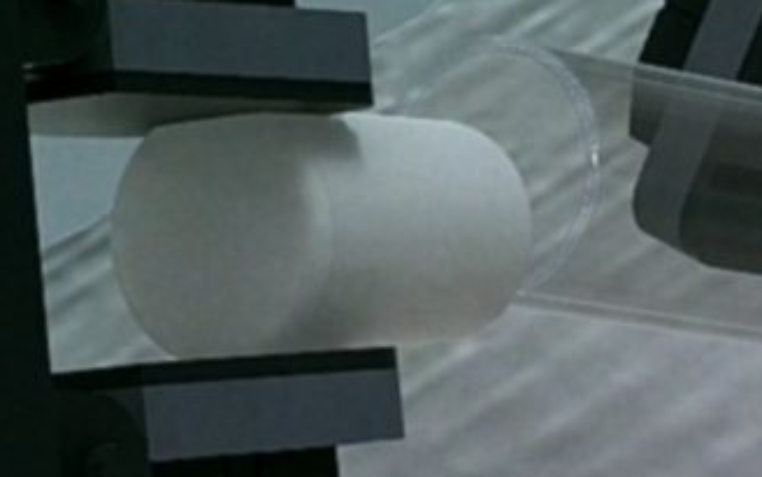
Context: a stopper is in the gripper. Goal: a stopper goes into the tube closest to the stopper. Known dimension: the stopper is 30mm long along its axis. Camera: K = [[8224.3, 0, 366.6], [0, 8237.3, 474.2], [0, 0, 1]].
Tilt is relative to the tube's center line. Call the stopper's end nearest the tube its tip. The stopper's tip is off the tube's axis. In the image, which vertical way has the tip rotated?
Up
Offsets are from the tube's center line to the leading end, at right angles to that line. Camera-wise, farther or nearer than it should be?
Nearer
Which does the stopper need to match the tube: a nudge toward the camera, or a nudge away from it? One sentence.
It needs a nudge away from the camera.
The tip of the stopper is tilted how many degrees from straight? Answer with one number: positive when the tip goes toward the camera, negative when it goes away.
-1.7°
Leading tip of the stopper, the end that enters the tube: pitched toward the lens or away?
Away
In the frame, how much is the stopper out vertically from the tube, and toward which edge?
5.0 mm, toward the bottom edge
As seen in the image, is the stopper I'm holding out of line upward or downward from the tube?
downward
